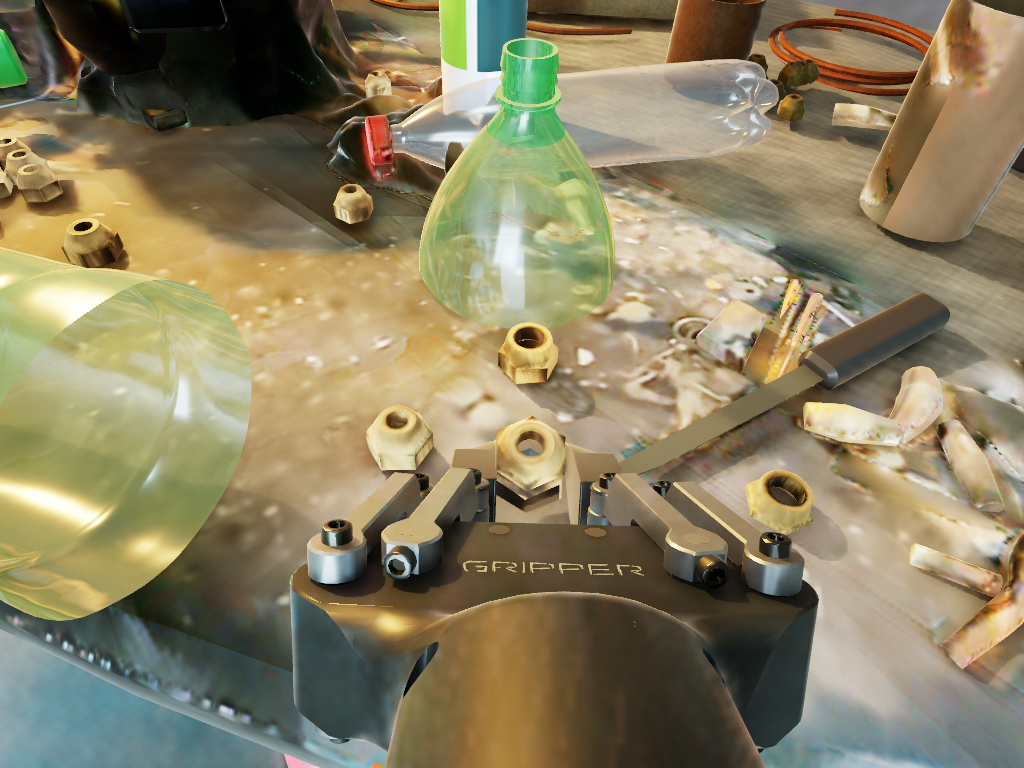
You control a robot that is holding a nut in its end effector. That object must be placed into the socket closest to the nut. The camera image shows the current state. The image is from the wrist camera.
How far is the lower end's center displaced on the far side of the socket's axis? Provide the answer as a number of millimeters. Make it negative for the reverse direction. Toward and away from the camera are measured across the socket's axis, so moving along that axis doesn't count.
-2.9
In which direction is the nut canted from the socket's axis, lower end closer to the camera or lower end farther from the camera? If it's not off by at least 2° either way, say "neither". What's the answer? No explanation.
farther
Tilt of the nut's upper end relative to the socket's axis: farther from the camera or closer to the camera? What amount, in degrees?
closer, 16°
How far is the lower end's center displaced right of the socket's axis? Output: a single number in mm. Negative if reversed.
-0.4
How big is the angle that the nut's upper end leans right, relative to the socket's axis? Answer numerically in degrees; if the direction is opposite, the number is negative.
1
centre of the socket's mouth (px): (527, 479)
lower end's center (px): (528, 463)
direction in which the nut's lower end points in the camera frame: [-0.03, 0.46, 0.89]
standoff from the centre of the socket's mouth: 13.9 mm
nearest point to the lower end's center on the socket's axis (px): (529, 456)
